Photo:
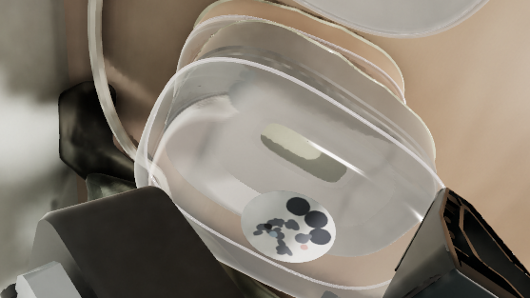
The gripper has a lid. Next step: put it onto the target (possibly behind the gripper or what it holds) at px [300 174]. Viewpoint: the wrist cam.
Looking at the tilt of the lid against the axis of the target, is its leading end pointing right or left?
right
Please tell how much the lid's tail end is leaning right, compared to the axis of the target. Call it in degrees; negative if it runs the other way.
-3
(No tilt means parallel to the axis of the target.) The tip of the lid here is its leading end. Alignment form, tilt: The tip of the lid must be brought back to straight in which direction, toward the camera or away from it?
The tip must be brought back 2° toward the camera.
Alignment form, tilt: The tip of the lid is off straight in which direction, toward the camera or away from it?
The tip is off straight by 2° away from the camera.
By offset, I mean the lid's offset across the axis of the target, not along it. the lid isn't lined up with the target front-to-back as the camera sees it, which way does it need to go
back, away from the camera
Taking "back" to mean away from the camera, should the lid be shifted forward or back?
back
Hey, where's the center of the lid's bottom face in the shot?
[296, 194]
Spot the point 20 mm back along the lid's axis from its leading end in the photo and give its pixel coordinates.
[288, 225]
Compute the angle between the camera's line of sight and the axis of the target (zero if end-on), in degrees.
38 degrees
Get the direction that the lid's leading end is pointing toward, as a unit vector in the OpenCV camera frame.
[0.14, -0.55, 0.83]
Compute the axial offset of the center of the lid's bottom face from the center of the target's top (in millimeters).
17 mm
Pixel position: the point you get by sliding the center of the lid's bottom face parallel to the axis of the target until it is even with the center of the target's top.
[300, 171]
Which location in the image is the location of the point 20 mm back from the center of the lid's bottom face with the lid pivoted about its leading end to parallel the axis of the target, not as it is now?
[290, 226]
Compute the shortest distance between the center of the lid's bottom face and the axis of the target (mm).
2 mm
